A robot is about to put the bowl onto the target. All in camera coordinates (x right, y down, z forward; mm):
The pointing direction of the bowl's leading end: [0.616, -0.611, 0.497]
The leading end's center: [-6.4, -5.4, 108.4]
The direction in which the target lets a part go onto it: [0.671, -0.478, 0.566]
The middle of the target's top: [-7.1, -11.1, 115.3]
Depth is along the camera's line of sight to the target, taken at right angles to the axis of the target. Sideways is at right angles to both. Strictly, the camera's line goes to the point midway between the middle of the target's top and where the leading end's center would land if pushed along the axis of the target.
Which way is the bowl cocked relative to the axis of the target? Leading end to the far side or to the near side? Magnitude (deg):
near side, 3 deg
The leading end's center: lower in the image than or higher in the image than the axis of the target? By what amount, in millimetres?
lower, 4.5 mm
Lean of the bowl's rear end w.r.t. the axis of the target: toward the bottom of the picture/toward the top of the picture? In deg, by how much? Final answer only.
down, 9 deg
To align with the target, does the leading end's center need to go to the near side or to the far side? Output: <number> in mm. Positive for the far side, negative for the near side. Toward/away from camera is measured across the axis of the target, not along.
4.7
